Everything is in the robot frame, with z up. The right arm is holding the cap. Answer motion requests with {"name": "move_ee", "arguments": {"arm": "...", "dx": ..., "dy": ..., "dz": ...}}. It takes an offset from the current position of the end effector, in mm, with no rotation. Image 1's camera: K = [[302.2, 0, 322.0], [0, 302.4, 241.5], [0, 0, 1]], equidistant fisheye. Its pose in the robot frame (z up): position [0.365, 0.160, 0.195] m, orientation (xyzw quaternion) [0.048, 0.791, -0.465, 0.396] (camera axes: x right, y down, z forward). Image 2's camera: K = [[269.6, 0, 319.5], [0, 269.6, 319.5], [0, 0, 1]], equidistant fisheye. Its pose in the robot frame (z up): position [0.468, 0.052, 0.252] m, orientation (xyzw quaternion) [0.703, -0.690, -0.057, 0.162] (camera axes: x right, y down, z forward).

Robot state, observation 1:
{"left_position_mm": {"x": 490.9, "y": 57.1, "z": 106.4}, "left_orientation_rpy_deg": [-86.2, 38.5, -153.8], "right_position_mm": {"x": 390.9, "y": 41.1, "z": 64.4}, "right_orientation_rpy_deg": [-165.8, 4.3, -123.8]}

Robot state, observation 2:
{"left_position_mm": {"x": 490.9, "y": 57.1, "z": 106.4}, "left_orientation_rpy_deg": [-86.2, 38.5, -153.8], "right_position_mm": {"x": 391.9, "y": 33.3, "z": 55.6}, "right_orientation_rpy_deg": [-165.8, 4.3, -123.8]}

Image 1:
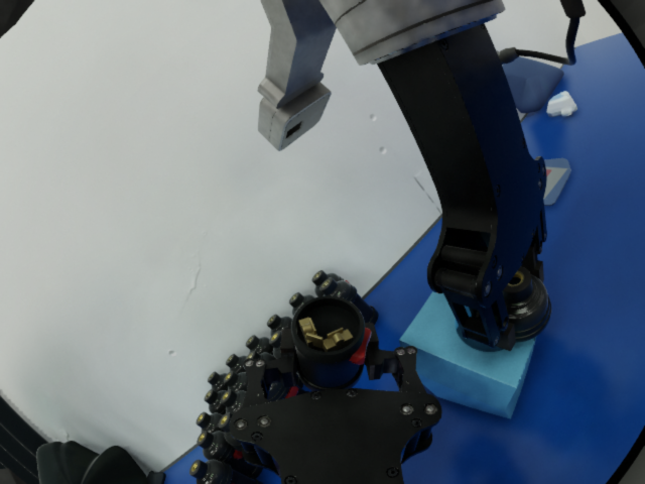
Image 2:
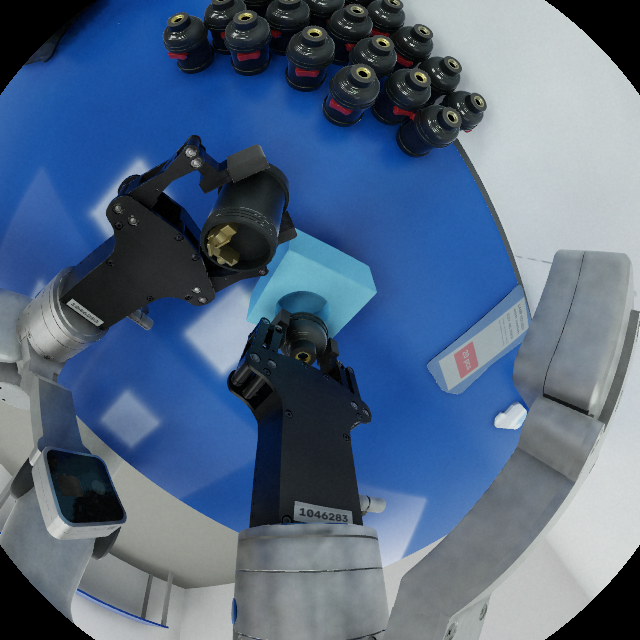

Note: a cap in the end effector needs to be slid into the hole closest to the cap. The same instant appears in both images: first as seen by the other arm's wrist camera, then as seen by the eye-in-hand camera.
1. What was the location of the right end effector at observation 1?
{"x": 390.9, "y": 41.1, "z": 64.4}
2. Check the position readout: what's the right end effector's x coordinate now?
391.9
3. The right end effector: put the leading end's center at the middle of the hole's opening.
{"name": "move_ee", "arguments": {"arm": "right", "dx": 18.8, "dy": 0.8, "dz": 4.4}}
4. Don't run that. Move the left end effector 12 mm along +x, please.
{"name": "move_ee", "arguments": {"arm": "left", "dx": 12.0, "dy": 0.0, "dz": 0.0}}
